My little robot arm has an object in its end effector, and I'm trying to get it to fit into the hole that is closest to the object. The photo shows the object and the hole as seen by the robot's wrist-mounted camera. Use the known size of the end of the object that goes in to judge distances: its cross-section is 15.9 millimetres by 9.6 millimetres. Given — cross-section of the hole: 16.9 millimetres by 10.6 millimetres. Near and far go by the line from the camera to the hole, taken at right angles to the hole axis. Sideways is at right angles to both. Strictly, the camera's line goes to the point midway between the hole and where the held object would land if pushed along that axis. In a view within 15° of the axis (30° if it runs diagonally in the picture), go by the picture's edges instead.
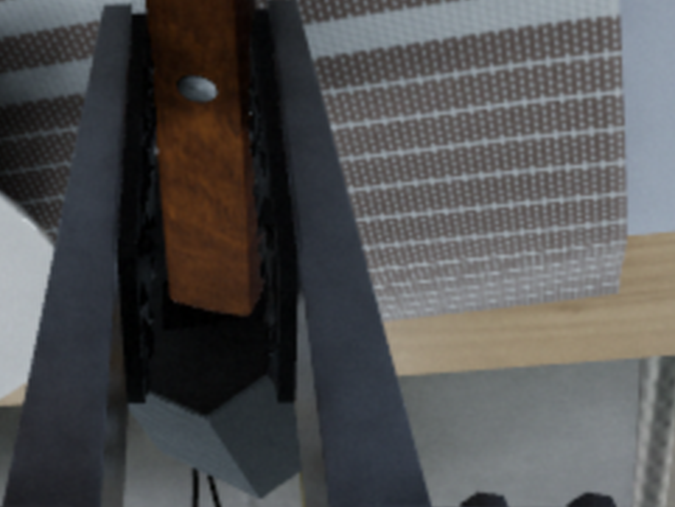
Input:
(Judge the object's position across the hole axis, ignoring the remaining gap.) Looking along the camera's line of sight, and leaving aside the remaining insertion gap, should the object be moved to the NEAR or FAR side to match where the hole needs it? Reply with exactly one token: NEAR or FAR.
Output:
FAR

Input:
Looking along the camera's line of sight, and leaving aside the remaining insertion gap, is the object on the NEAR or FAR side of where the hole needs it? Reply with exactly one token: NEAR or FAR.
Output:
NEAR

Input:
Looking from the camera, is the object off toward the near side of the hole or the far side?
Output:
Near side

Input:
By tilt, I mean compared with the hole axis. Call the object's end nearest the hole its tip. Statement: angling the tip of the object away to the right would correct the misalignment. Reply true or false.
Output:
true

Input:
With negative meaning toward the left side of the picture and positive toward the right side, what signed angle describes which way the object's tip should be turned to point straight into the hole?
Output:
+14°

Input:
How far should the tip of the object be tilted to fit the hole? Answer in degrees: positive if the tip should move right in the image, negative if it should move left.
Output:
+14°

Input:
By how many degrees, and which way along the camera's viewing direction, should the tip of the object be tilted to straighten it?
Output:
7° toward the camera

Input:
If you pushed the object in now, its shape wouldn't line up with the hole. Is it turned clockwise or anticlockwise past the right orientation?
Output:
It's turned clockwise past it.

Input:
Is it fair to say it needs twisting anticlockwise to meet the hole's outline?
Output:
Yes

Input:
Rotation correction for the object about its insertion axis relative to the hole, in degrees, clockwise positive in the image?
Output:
-12

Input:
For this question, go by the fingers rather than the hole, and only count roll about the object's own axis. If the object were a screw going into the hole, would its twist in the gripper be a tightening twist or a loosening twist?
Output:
It would be a tightening twist of 13 degrees.

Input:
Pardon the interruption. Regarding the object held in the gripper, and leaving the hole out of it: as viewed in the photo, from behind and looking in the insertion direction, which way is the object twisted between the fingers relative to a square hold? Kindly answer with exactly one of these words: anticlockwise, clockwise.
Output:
clockwise

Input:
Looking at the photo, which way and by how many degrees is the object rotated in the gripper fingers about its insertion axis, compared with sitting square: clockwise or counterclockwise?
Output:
clockwise, 13°

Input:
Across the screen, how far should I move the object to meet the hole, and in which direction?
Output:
2.8 mm to the left

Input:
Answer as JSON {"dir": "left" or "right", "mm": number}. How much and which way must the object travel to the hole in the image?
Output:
{"dir": "left", "mm": 2.8}

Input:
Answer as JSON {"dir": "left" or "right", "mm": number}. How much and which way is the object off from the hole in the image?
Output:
{"dir": "right", "mm": 2.8}
